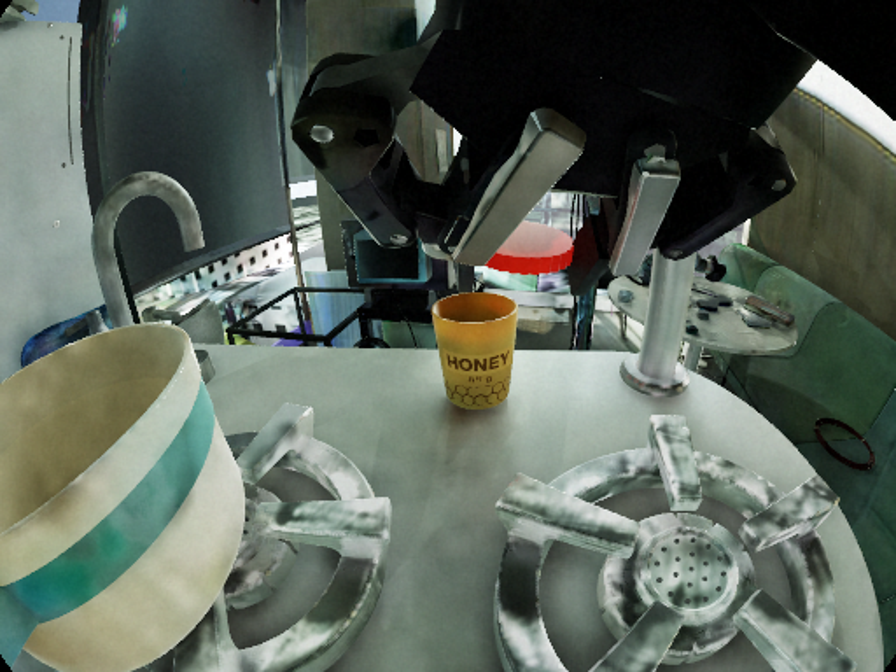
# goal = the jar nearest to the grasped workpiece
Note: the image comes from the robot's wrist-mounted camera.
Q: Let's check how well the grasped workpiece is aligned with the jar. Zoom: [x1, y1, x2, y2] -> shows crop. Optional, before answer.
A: [330, 120, 660, 450]
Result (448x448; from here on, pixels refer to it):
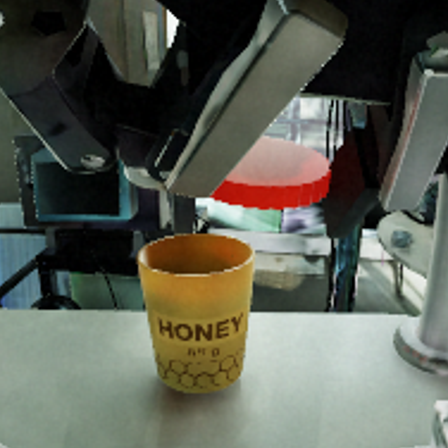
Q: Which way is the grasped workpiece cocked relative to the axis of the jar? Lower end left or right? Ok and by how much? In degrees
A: Left, 4 deg
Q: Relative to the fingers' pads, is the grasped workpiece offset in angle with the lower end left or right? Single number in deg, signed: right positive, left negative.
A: +1
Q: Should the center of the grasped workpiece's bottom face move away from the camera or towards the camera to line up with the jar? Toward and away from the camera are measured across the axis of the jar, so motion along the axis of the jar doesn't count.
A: Away
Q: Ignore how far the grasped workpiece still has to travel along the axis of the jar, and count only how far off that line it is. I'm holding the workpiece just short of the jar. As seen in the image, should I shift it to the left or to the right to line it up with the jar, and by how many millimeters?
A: To the left, 22.5 mm
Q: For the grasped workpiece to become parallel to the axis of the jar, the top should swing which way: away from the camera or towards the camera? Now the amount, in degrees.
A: Away, 10 deg
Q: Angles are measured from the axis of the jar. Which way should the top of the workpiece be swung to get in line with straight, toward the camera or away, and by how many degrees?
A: Away from the camera, 10°
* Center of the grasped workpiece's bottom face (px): (257, 178)
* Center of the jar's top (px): (195, 251)
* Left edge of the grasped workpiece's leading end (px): (184, 175)
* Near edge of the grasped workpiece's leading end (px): (261, 210)
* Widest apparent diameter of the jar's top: 120 px
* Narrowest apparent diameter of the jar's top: 43 px
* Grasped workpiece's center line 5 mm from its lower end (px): (258, 165)
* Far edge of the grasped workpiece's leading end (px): (253, 153)
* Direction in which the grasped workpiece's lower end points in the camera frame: [0.01, 0.81, 0.58]
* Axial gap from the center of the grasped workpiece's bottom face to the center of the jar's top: 30.0 mm
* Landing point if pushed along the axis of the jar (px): (256, 259)
